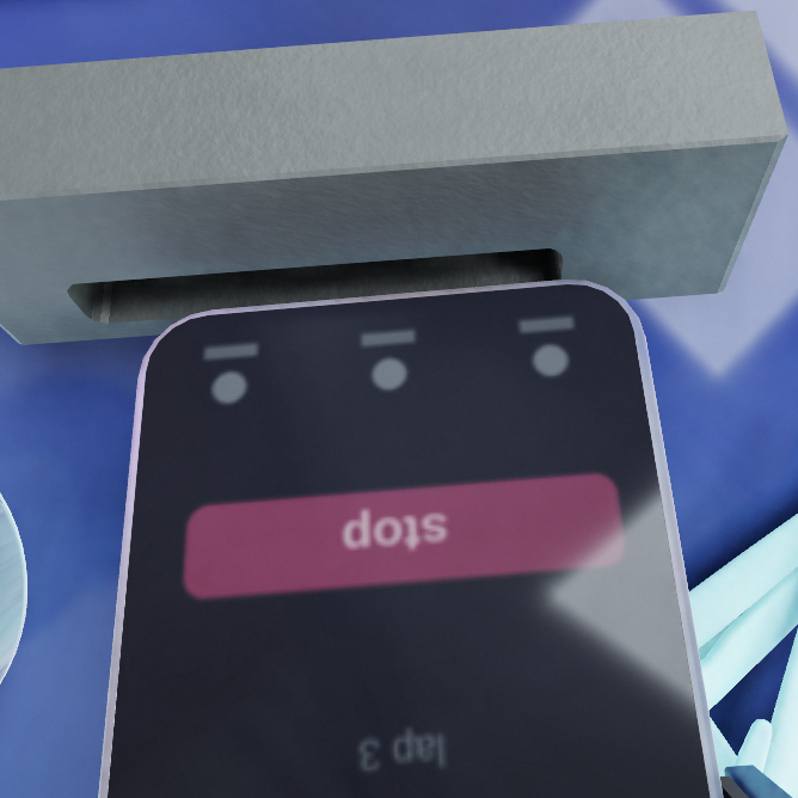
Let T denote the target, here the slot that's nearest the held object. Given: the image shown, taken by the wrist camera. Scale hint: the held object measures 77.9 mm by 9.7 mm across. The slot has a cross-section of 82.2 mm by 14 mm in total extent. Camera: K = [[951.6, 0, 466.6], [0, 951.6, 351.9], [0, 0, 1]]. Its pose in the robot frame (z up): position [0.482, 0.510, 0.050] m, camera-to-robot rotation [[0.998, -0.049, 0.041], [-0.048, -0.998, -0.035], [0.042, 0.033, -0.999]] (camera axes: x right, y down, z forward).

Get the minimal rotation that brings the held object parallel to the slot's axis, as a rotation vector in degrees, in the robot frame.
[1, 0, 0]
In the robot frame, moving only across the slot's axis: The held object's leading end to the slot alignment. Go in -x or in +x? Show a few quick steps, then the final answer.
Move right ≈ -11.6 mm, along [1.00, -0.04, -0.08]
Move away from the camera ≈ 7.4 mm, along [-0.09, -0.46, -0.88]
x: -11.6 × 1.0 + 7.4 × -0.09 = -12.3 mm
Answer: -x
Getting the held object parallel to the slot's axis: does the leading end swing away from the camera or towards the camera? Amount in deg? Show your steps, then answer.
If it were straight, the held object would be seen about 61° from end-on
It's seen about 61° from end-on
Its rear end leans 61 - 61 = 0°
Answer: 0°
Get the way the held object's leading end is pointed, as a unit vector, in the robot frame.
[0.00, 0.88, -0.47]
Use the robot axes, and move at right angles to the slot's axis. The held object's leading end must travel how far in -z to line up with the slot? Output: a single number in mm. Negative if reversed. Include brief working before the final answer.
Move right ≈ -11.6 mm, along [1.00, -0.04, -0.08]
Move away from the camera ≈ 7.4 mm, along [-0.09, -0.46, -0.88]
z: -11.6 × -0.08 + 7.4 × -0.88 = -5.6 mm
Answer: 5.6
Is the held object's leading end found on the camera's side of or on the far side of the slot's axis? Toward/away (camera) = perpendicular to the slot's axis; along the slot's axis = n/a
camera's side
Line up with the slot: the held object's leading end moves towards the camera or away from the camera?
away
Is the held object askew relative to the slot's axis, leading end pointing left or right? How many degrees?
0°
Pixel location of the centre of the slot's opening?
[319, 287]
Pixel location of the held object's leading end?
[390, 303]
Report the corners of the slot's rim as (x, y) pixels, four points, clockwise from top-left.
[59, 285], [564, 247], [560, 289], [93, 324]
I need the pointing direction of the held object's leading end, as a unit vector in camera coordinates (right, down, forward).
[-0.07, -0.89, 0.44]
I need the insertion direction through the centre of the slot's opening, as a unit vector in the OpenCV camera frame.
[-0.06, -0.90, 0.43]
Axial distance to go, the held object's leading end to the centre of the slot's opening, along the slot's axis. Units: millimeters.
7.3 mm
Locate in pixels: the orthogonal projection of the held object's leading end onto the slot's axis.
[318, 325]
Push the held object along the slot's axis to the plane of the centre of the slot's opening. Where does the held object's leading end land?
[389, 264]
